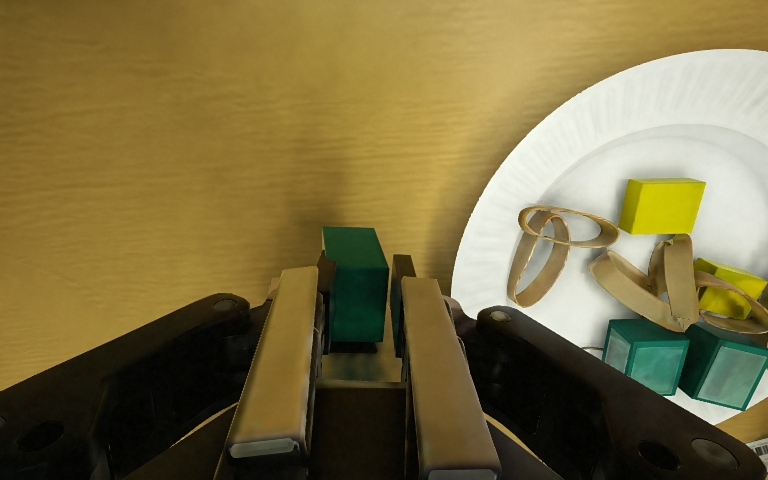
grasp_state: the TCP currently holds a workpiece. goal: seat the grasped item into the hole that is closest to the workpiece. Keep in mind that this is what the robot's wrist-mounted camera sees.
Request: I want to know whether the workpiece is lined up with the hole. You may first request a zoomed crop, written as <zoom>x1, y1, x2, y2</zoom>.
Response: <zoom>260, 220, 430, 390</zoom>
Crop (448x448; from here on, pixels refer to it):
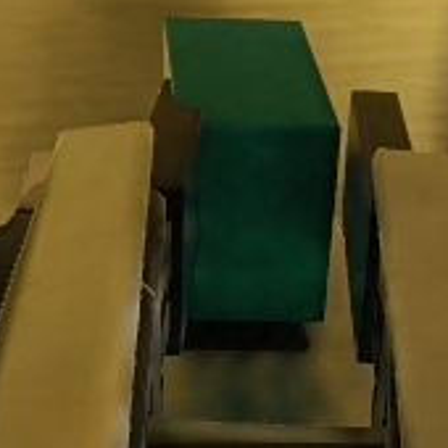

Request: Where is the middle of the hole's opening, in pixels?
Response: (210, 282)

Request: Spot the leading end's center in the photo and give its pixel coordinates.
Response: (239, 253)

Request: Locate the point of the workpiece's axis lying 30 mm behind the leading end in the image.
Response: (238, 94)

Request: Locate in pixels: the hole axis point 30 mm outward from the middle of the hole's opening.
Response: (211, 110)

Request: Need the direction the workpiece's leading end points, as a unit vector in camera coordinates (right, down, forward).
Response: [-0.04, 0.87, 0.49]

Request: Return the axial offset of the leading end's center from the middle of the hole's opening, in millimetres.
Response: 5.4 mm

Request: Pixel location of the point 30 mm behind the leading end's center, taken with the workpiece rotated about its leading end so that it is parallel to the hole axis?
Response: (242, 78)

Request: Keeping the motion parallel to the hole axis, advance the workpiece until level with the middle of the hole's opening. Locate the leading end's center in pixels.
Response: (238, 283)

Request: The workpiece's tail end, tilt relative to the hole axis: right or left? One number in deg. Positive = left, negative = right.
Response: 1

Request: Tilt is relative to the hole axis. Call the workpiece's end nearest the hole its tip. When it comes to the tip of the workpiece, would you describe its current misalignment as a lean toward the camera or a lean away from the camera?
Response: Away

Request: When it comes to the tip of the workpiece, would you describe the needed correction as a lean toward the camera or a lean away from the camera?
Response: Toward

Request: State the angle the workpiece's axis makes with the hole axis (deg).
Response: 10 degrees
